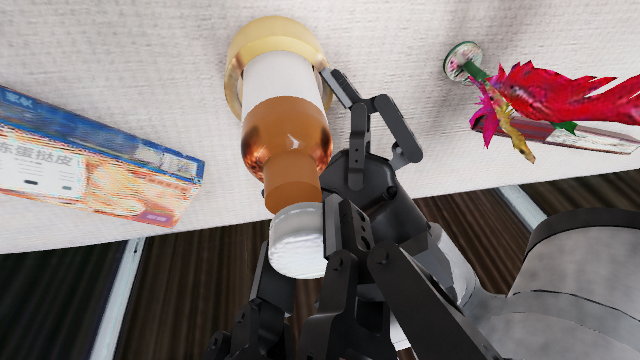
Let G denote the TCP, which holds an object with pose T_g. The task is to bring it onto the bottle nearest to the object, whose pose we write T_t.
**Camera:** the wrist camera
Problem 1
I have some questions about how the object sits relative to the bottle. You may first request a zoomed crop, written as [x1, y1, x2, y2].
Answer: [250, 170, 380, 300]
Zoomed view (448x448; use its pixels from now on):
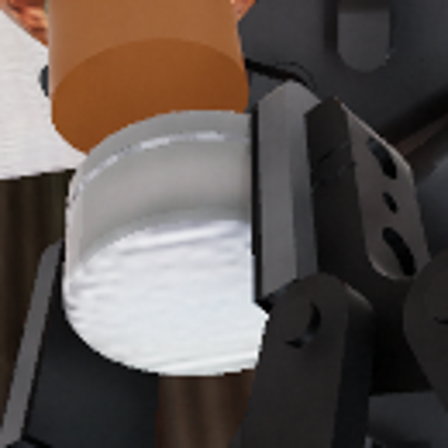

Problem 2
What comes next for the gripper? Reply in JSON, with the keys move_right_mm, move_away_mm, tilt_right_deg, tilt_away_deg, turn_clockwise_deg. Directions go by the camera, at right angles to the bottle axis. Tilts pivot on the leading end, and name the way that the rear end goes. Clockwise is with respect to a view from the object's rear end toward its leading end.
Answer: {"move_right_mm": -5.4, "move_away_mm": -0.2, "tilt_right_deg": 6, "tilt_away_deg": 7, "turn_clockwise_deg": 0}
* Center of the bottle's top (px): [151, 105]
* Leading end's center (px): [199, 200]
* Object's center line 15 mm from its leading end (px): [203, 281]
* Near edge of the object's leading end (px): [189, 109]
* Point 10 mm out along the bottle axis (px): [158, 153]
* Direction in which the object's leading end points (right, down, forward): [-0.07, -0.65, 0.75]
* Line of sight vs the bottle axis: 52°
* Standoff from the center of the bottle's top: 20.0 mm
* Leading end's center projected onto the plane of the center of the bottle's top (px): [183, 101]
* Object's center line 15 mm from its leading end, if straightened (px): [214, 286]
